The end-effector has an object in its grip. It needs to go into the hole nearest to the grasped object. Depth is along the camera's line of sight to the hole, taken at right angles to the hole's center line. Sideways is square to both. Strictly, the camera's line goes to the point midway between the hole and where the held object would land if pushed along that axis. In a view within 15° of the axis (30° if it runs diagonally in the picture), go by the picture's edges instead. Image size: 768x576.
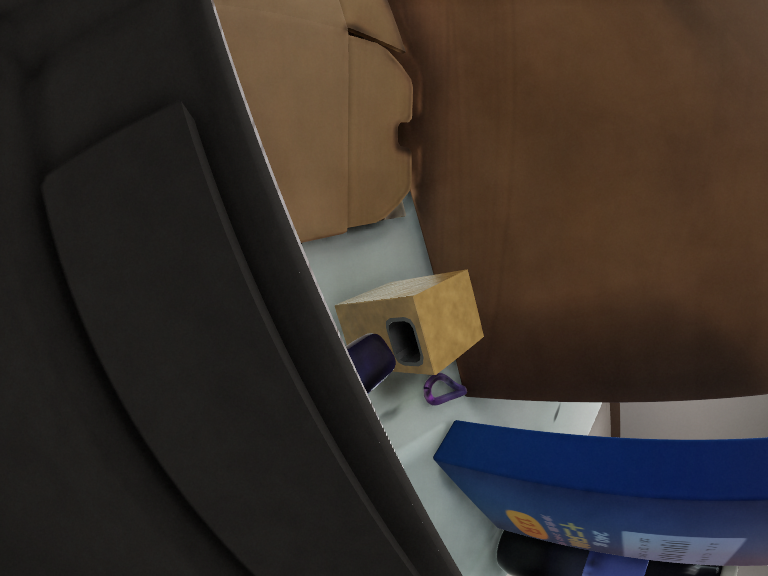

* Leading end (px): (380, 349)
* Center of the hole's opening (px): (404, 342)
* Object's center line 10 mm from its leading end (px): (364, 363)
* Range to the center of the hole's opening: 15.4 cm
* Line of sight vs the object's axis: 48.9°
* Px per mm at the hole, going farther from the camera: 1.5
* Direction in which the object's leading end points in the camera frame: [0.57, -0.36, 0.74]
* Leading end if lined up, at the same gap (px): (368, 363)
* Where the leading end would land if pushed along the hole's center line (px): (417, 328)
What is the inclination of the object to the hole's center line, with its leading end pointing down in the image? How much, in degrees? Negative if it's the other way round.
-7.5
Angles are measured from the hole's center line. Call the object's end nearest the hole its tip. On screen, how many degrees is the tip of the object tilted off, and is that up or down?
7.5°, up
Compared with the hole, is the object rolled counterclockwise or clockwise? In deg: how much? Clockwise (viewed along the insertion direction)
17.7° counterclockwise
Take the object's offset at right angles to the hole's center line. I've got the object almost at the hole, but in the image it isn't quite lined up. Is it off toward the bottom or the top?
top
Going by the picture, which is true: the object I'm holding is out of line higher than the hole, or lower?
higher
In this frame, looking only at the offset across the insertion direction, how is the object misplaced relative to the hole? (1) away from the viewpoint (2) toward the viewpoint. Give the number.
2
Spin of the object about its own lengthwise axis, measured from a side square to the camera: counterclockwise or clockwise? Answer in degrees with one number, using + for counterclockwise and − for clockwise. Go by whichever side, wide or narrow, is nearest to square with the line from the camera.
-9.5
